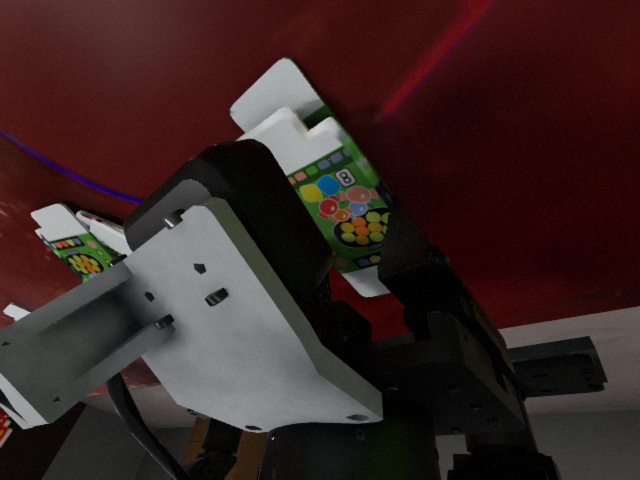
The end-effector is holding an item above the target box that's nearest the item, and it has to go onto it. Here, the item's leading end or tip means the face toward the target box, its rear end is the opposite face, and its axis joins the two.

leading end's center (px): [344, 217]
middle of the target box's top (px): [325, 186]
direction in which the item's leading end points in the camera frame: [0.27, -0.69, 0.68]
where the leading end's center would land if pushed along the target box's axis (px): [347, 195]
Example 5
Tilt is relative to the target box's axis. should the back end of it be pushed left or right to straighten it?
right
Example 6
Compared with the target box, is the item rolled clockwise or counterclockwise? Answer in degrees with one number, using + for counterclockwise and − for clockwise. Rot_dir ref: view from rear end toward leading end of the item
1
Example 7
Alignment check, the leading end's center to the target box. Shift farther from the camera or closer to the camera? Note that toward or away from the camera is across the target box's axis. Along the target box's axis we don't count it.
closer
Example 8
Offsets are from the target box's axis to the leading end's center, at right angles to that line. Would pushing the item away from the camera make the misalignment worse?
Yes
